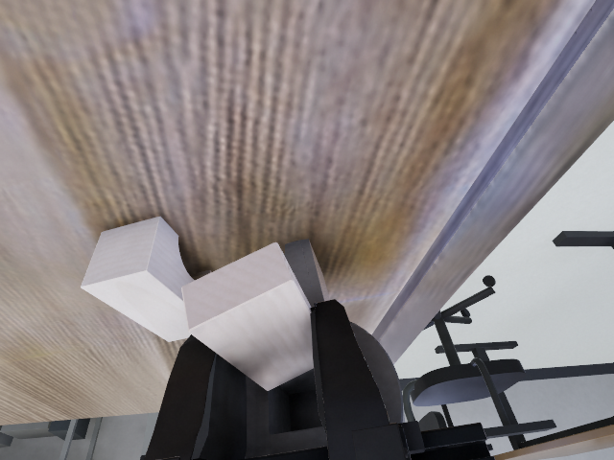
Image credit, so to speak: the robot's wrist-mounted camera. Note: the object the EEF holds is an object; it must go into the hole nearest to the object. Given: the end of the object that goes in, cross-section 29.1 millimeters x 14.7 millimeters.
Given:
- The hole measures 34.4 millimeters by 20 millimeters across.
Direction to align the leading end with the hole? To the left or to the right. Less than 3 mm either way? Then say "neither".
right
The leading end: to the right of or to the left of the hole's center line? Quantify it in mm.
left, 6.4 mm
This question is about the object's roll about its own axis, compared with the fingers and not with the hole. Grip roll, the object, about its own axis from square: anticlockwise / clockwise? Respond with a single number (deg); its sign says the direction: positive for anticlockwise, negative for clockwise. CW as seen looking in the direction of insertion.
16
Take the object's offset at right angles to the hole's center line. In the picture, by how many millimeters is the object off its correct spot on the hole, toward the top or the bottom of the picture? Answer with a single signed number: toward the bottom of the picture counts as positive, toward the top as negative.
-14.3 mm
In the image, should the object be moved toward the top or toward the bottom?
Bottom
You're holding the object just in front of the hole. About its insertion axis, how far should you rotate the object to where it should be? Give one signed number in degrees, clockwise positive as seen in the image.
+16°
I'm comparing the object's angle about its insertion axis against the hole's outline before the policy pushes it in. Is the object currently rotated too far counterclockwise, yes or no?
Yes.
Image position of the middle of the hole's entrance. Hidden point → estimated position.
(312, 396)
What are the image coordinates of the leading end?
(295, 357)
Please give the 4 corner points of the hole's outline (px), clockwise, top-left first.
(267, 376), (352, 361), (363, 419), (269, 435)
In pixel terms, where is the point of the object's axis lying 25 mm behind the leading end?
(276, 333)
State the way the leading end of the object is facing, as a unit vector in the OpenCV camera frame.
[0.24, 0.61, 0.76]
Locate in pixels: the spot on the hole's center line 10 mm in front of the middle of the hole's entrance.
(305, 390)
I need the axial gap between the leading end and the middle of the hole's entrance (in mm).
2.0 mm
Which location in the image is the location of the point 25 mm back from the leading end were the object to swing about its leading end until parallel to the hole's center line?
(275, 334)
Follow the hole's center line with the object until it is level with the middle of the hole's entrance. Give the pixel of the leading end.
(296, 358)
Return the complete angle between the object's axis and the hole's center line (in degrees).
0°
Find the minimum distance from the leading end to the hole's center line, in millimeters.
15.7 mm
